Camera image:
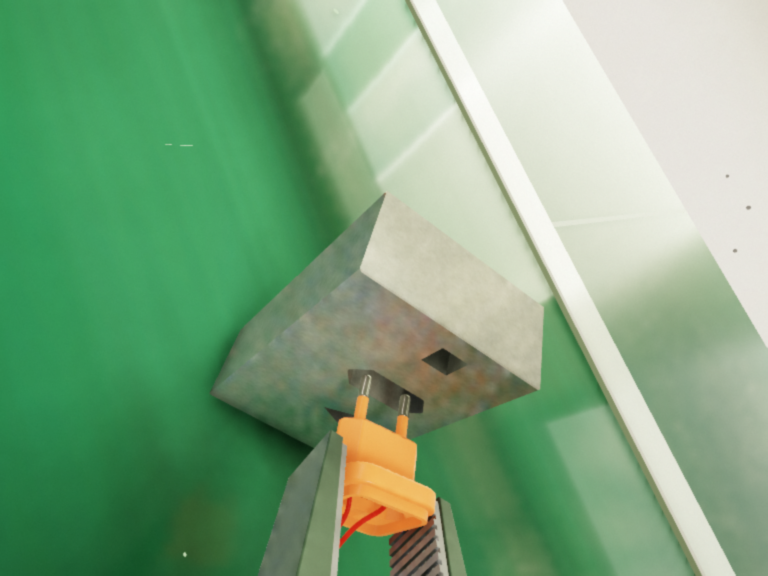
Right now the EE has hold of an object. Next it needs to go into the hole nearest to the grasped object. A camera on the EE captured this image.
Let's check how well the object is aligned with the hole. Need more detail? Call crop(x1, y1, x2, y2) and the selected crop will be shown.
crop(220, 276, 520, 576)
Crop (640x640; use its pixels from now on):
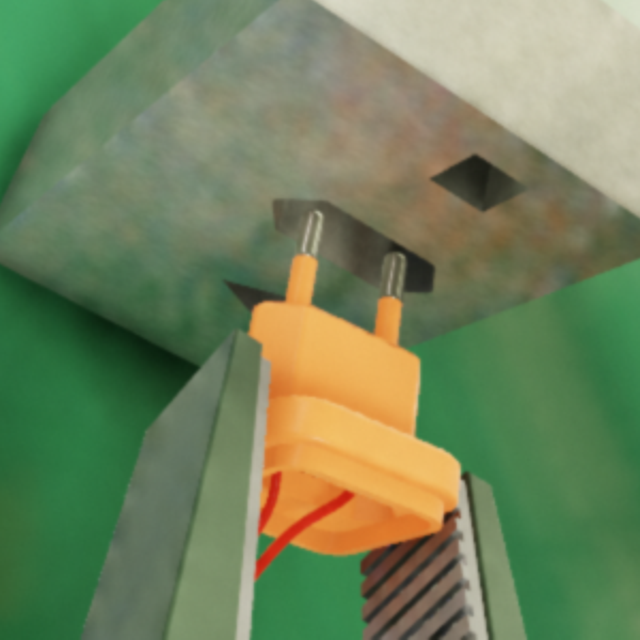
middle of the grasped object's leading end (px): [355, 234]
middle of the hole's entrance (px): [354, 247]
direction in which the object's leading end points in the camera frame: [0.13, -0.75, 0.64]
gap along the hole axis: 1.3 mm
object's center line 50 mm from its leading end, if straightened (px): [278, 536]
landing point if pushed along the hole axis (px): [357, 228]
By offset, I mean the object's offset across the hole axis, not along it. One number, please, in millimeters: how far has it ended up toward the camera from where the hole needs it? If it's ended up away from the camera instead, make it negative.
+6.6 mm
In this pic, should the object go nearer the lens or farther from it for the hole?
Farther
